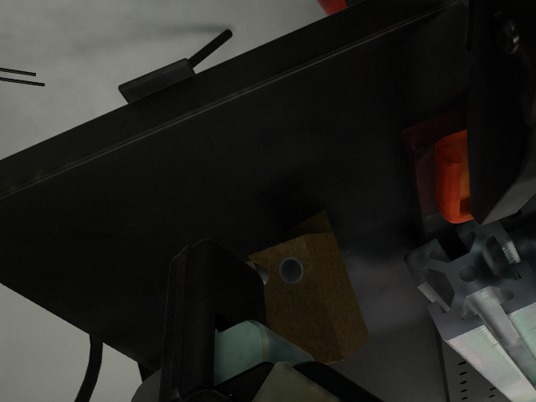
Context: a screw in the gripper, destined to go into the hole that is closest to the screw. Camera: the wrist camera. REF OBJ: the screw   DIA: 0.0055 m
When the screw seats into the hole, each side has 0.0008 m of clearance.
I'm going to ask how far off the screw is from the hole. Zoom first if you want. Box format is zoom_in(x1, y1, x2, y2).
zoom_in(230, 210, 330, 310)
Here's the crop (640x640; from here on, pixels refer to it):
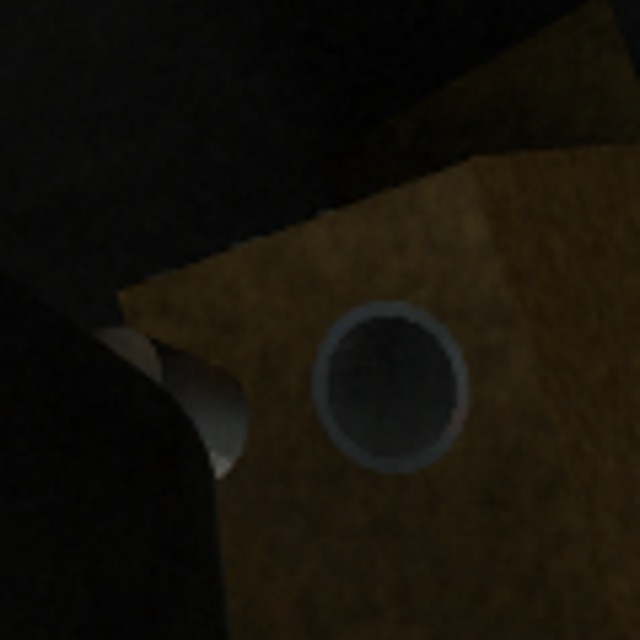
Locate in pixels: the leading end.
(201, 427)
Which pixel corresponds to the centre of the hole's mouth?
(390, 387)
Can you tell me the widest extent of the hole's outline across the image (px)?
146 px
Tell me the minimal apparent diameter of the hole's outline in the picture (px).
129 px
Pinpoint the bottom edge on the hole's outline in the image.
(407, 458)
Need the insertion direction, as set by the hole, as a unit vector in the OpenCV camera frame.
[0.46, 0.03, 0.89]
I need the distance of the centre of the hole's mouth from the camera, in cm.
15.3 cm
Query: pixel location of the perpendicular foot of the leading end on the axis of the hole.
(195, 434)
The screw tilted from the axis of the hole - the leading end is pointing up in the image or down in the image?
Down
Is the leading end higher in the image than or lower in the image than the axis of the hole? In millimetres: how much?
0 mm
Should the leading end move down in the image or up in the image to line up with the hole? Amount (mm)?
0 mm
